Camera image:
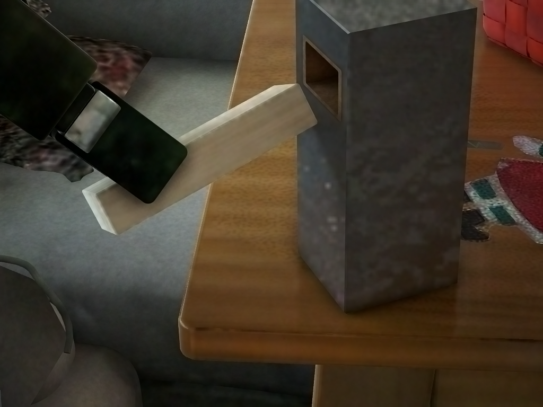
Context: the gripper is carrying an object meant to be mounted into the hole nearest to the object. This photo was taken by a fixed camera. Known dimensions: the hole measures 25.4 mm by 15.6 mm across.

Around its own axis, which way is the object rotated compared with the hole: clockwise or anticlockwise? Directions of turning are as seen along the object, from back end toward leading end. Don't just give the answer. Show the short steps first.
Across its leading end, its midline runs from (286, 83) to (306, 123)
Matched to the hole, that would run from (290, 85) to (301, 121)
So it's rolled about 27° anticlockwise
So: anticlockwise
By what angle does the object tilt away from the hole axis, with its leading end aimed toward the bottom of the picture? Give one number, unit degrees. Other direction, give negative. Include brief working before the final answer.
Leading end at (296, 103)
50 mm back along its center line: (166, 175)
If it were straight, that would be at (152, 134)
The difference has a component of 43.1 px toward the bottom of the picture
At about 3.13 px/mm, that's 43.1 / 3.13 = 13.8 mm
Its back end leans asin(13.8 / 50) = 16° that way, so its leading end points toward the top of the picture
So: -16
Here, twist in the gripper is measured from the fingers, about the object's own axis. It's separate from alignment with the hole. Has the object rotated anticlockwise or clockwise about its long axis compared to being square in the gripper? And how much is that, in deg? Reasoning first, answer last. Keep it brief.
Across its leading end, its midline runs from (286, 83) to (306, 123)
Square in the fingers, that would run from (287, 83) to (304, 123)
So it's rolled about 8° anticlockwise
So: 8 deg anticlockwise
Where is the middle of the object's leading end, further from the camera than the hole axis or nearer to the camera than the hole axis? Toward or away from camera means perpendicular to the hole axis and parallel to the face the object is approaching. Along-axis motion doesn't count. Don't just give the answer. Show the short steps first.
Leading end at (296, 103), hole at (321, 77)
Gap along the axis ≈ 7.4 mm
Pushed straight in, it lands at (316, 99)
Its miss has a component of 9.2 px further from the camera
Scale that way ≈ 1.12 px/mm
Offset = 9.2 / 1.12 = 8.2 mm
So: further
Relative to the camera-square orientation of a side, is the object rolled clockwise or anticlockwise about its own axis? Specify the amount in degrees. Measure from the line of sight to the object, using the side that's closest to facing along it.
9 deg clockwise
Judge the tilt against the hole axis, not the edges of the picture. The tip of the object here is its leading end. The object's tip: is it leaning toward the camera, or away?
toward
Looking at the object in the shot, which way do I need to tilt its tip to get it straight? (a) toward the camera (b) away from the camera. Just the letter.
b
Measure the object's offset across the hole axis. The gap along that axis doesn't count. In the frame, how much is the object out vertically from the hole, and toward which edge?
6.6 mm, toward the bottom edge
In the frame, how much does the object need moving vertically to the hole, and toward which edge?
6.6 mm, toward the top edge
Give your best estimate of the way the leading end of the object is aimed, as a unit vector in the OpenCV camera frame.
[0.84, -0.48, 0.25]
